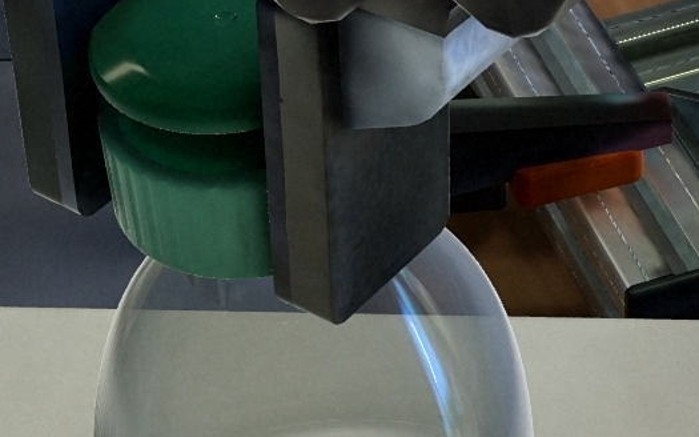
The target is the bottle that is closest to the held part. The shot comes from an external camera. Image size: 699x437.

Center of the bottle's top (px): (284, 243)
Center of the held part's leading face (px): (252, 183)
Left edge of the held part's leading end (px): (113, 205)
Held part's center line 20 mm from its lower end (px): (228, 34)
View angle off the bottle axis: 48°
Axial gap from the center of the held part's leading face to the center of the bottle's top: 14.5 mm
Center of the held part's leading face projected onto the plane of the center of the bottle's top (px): (267, 282)
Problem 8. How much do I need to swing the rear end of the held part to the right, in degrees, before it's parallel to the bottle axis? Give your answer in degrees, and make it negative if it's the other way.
0
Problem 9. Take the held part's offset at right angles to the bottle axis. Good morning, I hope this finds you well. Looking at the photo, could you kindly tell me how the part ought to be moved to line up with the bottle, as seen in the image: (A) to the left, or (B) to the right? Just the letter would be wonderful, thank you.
B
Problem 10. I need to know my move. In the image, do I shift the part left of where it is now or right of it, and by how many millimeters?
Right of it, 2.4 mm
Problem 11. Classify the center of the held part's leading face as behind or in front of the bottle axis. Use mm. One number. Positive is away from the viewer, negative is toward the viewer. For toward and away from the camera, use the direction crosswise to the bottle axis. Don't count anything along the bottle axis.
-5.8
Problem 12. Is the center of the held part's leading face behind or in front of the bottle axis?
In front
